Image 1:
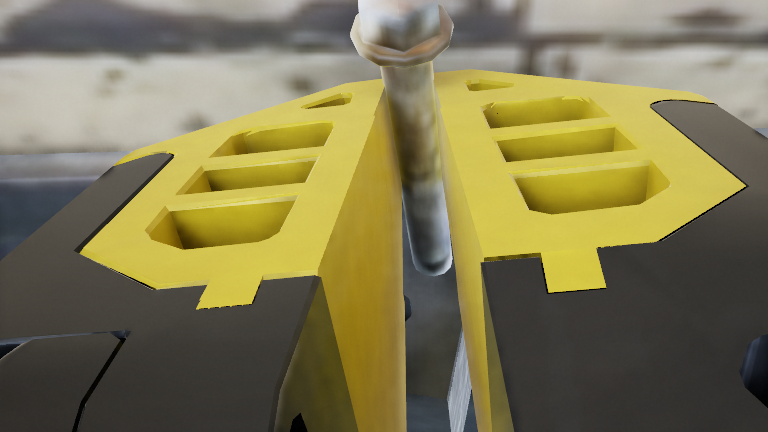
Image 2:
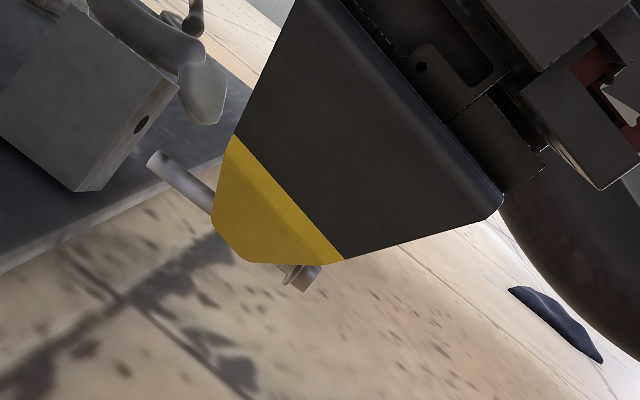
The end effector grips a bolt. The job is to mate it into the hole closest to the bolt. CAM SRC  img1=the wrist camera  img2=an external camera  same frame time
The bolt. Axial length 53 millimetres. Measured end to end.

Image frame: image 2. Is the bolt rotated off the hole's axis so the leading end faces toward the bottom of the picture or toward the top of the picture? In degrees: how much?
0°
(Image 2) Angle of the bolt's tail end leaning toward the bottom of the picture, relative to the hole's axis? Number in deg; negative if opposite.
0
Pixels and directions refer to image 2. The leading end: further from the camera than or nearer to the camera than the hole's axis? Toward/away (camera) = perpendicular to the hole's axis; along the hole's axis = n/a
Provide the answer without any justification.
nearer
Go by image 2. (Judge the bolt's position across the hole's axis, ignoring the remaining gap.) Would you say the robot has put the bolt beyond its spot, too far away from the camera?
No
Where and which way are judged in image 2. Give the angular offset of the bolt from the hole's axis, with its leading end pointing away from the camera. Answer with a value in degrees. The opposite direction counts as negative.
-1
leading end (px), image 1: (432, 260)
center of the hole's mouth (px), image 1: (391, 308)
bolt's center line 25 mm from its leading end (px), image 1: (418, 157)
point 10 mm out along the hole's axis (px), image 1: (385, 275)
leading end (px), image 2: (153, 158)
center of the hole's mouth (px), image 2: (141, 124)
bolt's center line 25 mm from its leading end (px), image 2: (228, 216)
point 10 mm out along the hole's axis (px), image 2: (170, 147)
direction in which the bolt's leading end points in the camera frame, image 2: [-0.79, -0.61, -0.04]
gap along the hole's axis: 9.4 mm
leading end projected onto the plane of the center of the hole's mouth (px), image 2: (124, 135)
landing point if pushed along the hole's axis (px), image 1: (435, 291)
